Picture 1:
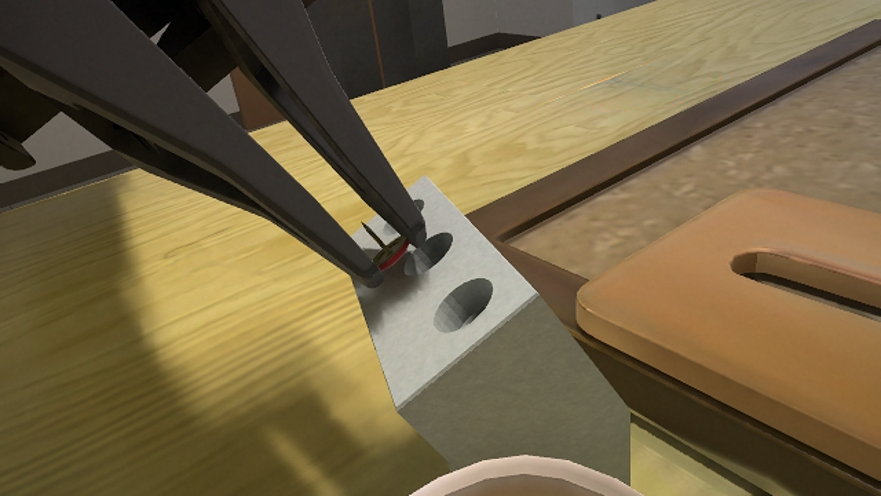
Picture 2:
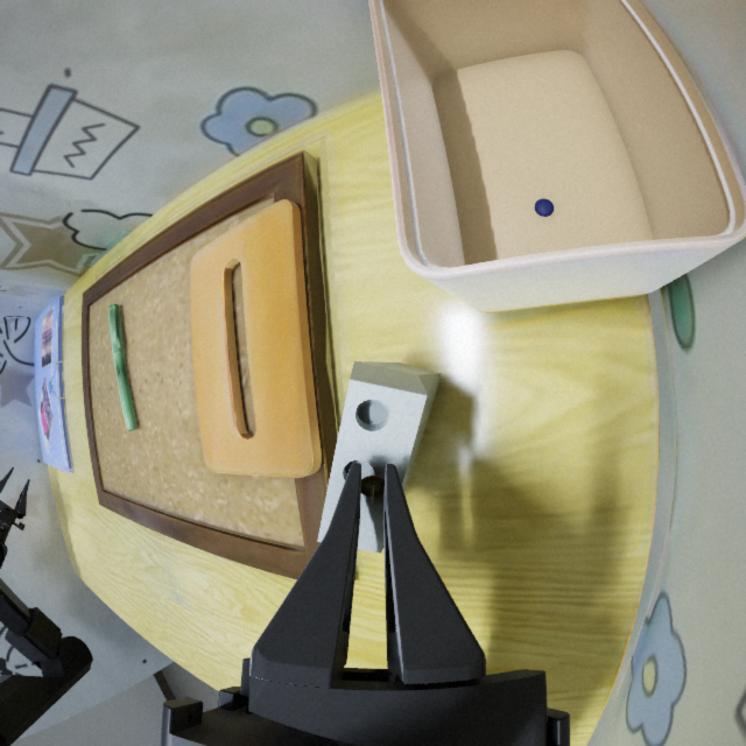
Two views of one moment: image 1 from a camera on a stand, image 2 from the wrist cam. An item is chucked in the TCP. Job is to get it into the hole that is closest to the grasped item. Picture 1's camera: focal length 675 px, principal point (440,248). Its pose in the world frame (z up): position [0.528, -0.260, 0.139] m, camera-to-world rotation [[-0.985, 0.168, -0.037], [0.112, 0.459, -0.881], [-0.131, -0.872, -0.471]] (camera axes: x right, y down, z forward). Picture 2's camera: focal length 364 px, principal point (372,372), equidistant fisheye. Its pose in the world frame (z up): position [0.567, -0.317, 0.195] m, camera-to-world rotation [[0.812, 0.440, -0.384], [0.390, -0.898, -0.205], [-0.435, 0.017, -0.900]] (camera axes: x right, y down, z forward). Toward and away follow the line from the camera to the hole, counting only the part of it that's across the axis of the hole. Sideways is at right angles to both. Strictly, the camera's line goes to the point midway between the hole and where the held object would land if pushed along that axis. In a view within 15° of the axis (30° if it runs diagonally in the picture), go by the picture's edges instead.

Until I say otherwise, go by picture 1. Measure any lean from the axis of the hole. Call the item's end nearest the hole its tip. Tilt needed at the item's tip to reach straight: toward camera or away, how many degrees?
Away, 9°
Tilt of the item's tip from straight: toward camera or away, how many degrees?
Toward, 9°
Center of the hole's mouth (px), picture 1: (428,253)
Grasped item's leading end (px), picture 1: (396,260)
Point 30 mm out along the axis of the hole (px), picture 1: (334,143)
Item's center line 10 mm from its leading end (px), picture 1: (363,224)
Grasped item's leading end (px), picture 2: (372,483)
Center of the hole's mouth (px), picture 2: (358,474)
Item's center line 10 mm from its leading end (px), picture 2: (372,500)
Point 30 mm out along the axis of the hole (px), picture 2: (355,518)
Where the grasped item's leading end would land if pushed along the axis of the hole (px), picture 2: (372,479)
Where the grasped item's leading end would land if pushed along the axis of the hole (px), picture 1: (404,270)
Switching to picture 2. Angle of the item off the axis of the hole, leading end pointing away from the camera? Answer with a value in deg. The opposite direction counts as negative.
-9
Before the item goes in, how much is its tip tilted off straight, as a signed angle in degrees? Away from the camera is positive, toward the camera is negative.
-9°
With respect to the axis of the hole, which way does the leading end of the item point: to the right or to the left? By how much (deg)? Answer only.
0°
